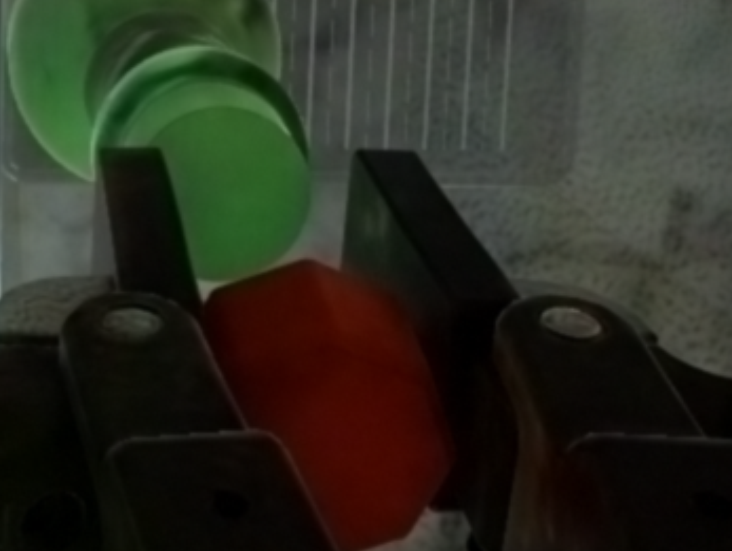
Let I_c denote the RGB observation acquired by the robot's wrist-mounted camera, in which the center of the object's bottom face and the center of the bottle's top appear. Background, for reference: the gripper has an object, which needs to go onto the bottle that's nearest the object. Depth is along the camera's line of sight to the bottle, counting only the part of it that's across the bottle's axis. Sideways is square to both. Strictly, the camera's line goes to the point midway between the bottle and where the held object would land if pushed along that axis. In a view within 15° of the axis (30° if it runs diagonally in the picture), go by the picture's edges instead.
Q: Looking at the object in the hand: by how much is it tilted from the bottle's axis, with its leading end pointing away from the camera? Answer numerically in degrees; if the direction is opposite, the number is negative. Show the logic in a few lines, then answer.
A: If it were straight, the object would be seen about 25° from end-on
It's seen about 35° from end-on
Its rear end leans 35 - 25 = 10° farther from the camera, so its leading end points closer to the camera
Answer: -10
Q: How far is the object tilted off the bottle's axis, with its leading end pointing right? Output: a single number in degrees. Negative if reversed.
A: +5
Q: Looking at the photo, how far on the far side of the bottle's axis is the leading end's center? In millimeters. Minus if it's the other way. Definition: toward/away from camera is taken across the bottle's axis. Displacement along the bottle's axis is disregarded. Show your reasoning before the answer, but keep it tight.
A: Leading end at (296, 373), bottle at (221, 195)
Gap along the axis ≈ 37.0 mm
Pushed straight on, it lands at (233, 251)
Its miss has a component of 54.8 px farther from the camera
Scale that way ≈ 8.0 px/mm
Offset = 54.8 / 8.0 = 6.8 mm
Answer: +6.8
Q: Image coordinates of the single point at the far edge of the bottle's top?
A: (262, 273)
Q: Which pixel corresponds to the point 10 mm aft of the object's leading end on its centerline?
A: (318, 436)
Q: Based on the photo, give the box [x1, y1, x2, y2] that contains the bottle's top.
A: [131, 106, 311, 283]
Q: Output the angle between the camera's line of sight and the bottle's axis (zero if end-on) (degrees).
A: 18
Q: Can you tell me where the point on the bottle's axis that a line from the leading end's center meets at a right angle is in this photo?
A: (282, 304)
